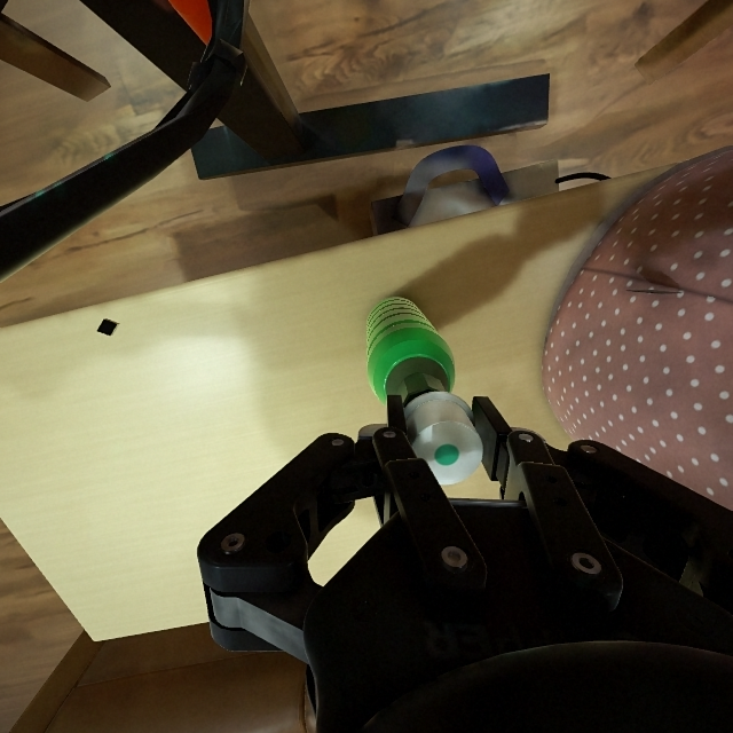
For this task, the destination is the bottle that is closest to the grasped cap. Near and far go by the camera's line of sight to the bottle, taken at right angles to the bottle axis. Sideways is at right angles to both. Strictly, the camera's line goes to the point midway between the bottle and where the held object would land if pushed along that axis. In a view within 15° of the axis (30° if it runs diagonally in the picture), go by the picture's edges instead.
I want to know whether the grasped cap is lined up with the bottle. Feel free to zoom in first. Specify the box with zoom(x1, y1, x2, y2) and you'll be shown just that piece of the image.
zoom(350, 340, 510, 500)
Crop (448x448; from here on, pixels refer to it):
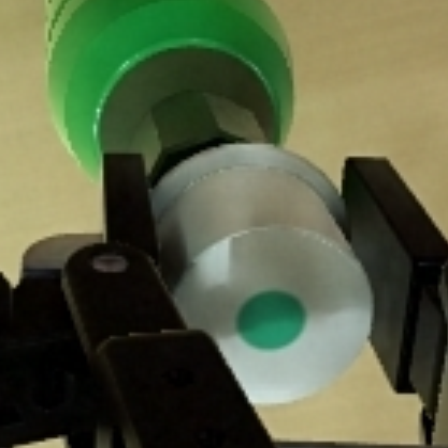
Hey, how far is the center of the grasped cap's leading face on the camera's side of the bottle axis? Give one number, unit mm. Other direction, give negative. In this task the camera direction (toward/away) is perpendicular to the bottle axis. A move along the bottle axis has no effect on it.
4
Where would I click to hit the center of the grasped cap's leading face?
(239, 240)
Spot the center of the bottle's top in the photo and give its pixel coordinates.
(212, 201)
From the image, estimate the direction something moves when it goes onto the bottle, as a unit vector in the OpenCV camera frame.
[-0.01, -0.34, 0.94]
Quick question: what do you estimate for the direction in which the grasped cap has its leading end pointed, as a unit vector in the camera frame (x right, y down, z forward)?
[-0.01, -0.33, 0.94]
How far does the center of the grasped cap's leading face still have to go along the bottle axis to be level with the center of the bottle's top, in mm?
22 mm
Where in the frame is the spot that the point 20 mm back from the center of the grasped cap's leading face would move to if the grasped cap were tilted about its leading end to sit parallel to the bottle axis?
(267, 308)
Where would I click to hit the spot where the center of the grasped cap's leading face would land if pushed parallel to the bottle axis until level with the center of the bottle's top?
(216, 181)
